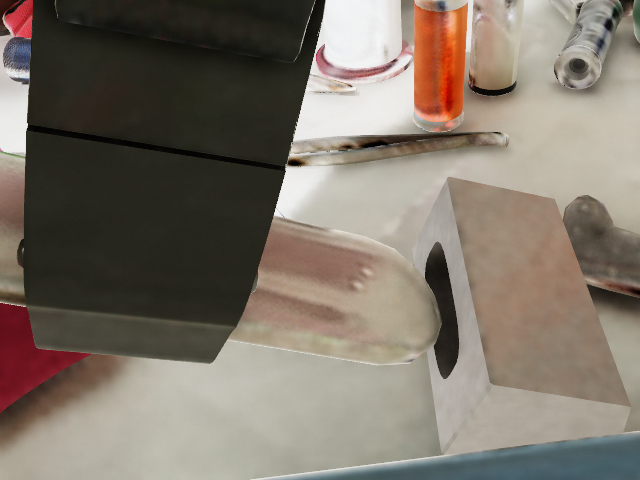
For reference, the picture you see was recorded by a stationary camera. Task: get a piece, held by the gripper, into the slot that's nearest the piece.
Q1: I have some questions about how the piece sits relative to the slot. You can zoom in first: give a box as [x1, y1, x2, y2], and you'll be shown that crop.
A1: [230, 180, 530, 480]
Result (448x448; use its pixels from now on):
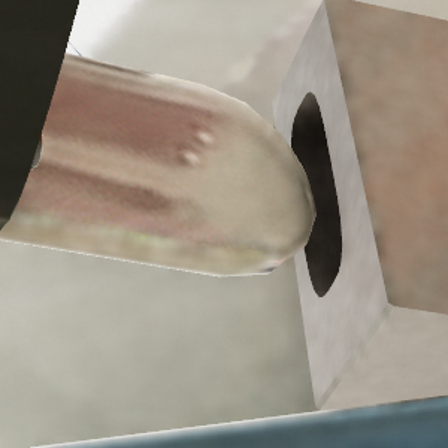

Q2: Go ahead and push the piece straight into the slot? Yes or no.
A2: No. Tilt the piece's tail end 10.6° farther from the camera, pivoting on its leading end. Shift the piece 1.4 mm farther from the camera. Then guide it straight in.

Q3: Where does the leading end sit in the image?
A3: (305, 194)

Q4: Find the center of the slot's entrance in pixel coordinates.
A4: (314, 188)

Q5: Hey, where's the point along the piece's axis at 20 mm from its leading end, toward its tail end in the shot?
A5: (188, 170)

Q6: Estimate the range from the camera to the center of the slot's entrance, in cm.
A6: 17.4 cm

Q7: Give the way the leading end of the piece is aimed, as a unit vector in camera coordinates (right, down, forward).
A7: [0.91, 0.21, 0.36]

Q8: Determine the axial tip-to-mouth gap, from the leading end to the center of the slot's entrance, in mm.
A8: 1.7

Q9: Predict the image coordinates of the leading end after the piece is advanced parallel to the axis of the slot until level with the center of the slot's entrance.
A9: (316, 196)

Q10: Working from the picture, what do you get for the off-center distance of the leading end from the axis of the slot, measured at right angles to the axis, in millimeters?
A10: 1.8
